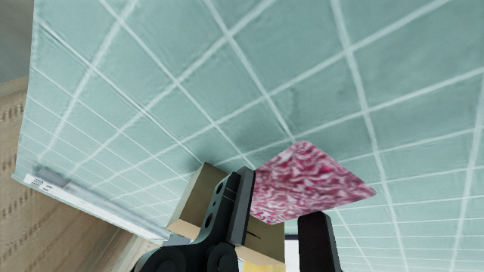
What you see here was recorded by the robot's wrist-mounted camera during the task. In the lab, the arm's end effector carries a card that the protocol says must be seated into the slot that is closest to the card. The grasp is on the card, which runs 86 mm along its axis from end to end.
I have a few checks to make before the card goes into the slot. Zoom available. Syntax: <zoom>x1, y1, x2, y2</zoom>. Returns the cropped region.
<zoom>120, 32, 360, 272</zoom>
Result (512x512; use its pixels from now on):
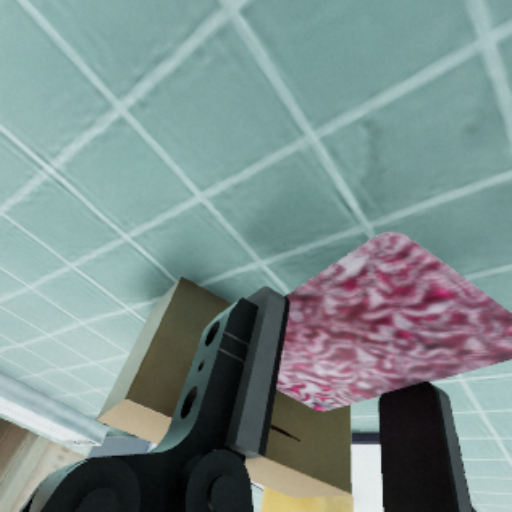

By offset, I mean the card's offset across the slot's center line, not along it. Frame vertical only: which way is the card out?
Toward the top

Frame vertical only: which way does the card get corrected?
Toward the bottom

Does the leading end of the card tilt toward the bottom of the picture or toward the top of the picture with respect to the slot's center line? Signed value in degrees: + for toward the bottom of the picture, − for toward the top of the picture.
-1

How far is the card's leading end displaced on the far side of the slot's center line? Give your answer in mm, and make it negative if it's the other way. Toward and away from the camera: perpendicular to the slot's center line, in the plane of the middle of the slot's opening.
-2.8

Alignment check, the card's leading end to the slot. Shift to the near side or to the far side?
Far side

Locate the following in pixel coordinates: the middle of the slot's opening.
(246, 414)

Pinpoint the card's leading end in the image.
(263, 383)

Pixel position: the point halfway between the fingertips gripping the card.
(340, 359)

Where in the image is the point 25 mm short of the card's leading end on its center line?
(305, 365)

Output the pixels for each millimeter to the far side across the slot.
2.0

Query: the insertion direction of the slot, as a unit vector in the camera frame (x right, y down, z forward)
[-0.55, 0.55, 0.63]

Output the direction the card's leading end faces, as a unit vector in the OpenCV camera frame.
[-0.56, 0.54, 0.63]

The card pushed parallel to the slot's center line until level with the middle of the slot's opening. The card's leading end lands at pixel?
(235, 395)

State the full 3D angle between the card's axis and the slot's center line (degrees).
1
